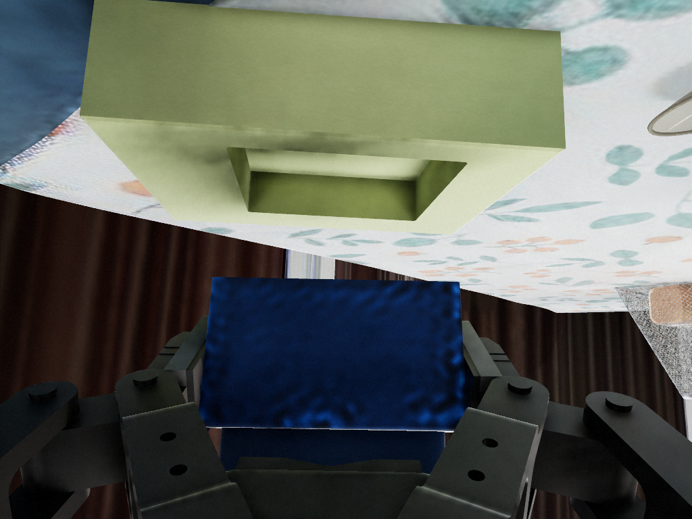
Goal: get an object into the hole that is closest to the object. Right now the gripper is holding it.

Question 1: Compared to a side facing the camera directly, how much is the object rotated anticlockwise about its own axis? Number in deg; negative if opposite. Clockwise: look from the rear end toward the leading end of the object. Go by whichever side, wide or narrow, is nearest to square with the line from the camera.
+1
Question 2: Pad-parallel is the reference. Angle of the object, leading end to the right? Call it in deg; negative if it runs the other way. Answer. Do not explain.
0
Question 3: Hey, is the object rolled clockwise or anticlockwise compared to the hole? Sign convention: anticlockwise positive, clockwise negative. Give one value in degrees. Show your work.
Across its leading end, its midline runs from [234, 306] to [438, 310]
Matched to the hole, that would run from [233, 304] to [436, 312]
So it's rolled about 5° anticlockwise
So: +5
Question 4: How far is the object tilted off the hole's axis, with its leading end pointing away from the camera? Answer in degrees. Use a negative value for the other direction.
+9
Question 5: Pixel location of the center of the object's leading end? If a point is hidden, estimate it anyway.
[336, 308]
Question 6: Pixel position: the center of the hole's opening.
[339, 191]
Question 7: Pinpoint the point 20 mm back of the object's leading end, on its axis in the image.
[335, 374]
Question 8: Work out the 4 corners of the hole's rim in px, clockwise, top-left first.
[225, 146], [468, 162], [415, 221], [248, 212]
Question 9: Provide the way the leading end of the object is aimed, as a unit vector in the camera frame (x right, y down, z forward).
[0.02, -0.95, 0.32]
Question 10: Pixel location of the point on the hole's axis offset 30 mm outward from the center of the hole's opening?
[336, 283]
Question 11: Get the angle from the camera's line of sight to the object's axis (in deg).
76
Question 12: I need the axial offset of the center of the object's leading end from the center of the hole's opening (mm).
38.0
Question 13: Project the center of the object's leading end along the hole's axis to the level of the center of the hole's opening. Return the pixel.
[340, 190]
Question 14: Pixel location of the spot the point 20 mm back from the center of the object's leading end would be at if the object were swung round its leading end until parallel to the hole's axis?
[334, 374]
